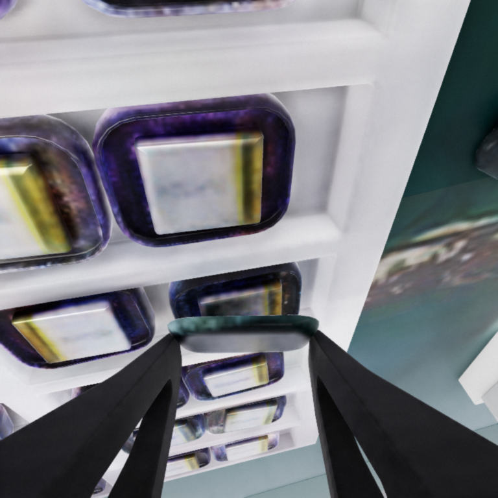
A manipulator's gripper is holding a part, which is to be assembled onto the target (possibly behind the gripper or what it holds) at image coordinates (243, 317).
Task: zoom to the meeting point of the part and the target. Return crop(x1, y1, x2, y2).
crop(130, 190, 350, 410)
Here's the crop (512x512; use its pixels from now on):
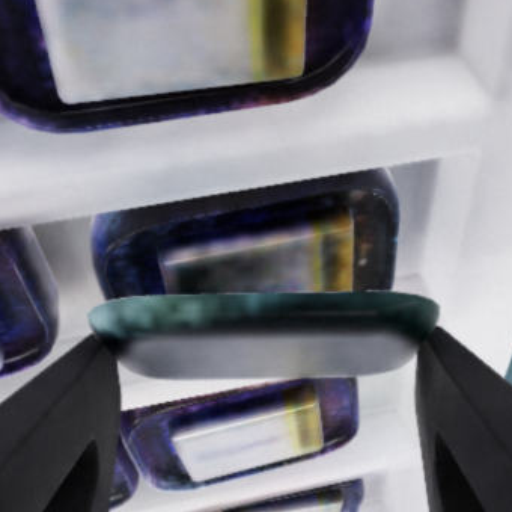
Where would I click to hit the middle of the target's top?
(265, 297)
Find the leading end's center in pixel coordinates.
(265, 330)
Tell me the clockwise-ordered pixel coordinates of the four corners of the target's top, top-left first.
(158, 265), (357, 224), (354, 324), (183, 362)
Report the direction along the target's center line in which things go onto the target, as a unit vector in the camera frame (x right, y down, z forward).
[-0.21, -0.68, 0.70]
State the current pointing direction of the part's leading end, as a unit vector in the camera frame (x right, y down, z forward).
[-0.02, -0.89, 0.45]
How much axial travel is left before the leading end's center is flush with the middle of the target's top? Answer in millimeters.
9 mm
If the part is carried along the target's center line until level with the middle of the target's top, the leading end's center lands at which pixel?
(253, 276)
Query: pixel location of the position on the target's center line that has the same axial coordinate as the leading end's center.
(278, 350)
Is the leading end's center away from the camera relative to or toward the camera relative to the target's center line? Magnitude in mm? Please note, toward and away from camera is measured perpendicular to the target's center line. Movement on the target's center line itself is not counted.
Toward, 6 mm
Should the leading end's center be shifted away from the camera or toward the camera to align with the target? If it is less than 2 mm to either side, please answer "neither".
Away
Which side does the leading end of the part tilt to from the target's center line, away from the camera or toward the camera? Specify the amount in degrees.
Toward, 18°
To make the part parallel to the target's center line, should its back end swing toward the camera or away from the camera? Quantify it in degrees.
Toward, 18°
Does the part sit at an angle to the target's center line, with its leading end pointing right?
Yes
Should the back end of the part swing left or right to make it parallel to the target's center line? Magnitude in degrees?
Right, 13°
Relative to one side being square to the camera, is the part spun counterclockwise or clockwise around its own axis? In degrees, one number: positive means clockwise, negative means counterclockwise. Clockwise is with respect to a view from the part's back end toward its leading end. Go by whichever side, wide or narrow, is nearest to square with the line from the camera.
-1
